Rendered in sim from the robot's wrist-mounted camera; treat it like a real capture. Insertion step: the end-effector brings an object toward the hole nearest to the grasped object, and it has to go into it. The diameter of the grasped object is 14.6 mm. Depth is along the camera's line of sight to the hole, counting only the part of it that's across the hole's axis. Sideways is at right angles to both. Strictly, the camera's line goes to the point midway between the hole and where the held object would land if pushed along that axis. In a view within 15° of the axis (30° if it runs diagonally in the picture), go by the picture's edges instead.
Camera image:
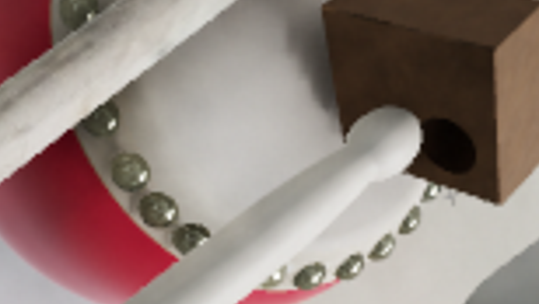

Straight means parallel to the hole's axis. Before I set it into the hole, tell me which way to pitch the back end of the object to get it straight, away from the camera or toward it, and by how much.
Toward the camera by 6°

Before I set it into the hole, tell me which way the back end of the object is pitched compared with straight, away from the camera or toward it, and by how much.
Away from the camera by 6°
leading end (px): (412, 119)
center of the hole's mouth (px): (446, 145)
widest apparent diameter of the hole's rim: 68 px
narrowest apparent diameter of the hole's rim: 44 px
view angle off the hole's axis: 50 deg
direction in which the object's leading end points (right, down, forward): [0.74, -0.59, 0.33]
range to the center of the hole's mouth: 24.3 cm
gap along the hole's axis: 2.5 mm
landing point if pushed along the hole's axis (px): (418, 113)
